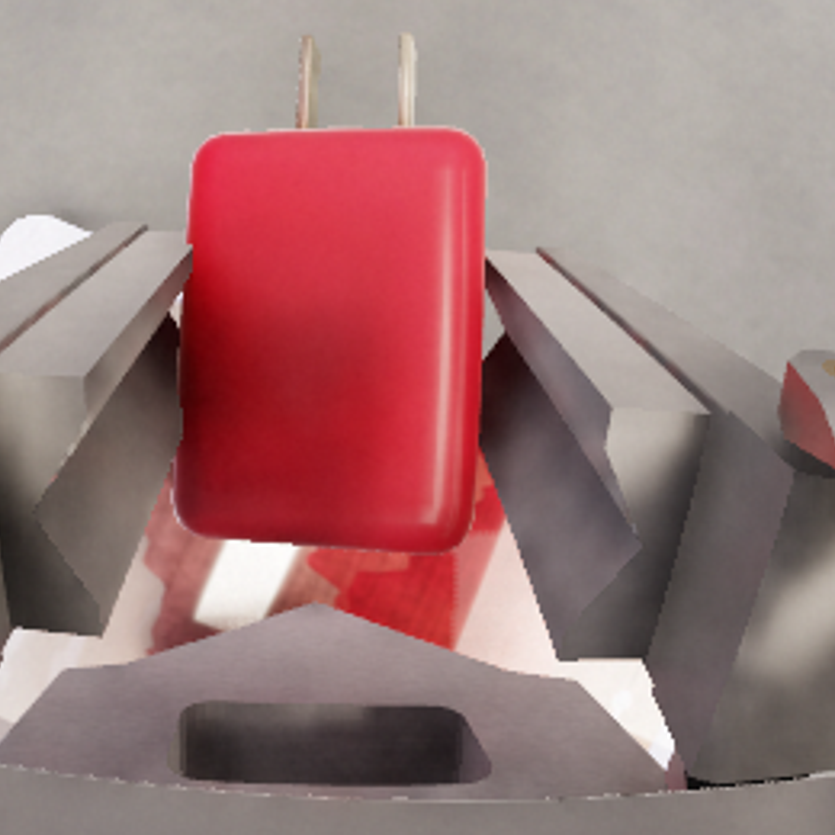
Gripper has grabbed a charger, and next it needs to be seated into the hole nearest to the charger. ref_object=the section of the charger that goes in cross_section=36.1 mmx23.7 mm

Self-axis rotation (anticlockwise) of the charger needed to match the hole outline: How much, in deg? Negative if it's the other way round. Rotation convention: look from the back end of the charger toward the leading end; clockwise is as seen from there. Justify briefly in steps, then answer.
Across its leading end, its midline runs from (199,527) to (463,546)
Matched to the hole, that would run from (192,532) to (460,541)
So it's rolled about 13° clockwise
Answer: 13
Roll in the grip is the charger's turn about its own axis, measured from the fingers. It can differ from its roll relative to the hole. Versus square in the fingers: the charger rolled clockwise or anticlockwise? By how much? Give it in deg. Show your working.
Across its leading end, its midline runs from (199,527) to (463,546)
Square in the fingers, that would run from (192,531) to (461,541)
So it's rolled about 12° clockwise
Answer: 12 deg clockwise
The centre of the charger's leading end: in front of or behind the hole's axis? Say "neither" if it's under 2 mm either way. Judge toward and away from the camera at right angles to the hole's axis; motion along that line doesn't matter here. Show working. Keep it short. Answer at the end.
Leading end at (327,537), hole at (326,740)
Gap along the axis ≈ 25.4 mm
Pushed straight in, it lands at (321,729)
Its miss has a component of 11.0 px away from the viewer
Scale that way ≈ 2.94 px/mm
Offset = 11.0 / 2.94 = 3.7 mm
Answer: behind
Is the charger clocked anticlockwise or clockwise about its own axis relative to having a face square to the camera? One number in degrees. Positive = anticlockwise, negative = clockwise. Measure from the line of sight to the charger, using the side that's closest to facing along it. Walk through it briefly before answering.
Across its leading end, its midline runs from (199,527) to (463,546)
Square to the camera, that would run from (193,531) to (461,542)
So it's rolled about 11° clockwise
Answer: -11
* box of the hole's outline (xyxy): [156, 699, 501, 783]
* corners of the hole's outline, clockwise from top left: (186,699), (460,704), (501,783), (156,778)
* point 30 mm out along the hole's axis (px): (334,505)
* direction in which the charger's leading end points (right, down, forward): [-0.04, 1.00, 0.02]
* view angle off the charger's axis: 80 deg
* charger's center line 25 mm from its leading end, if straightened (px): (333,335)
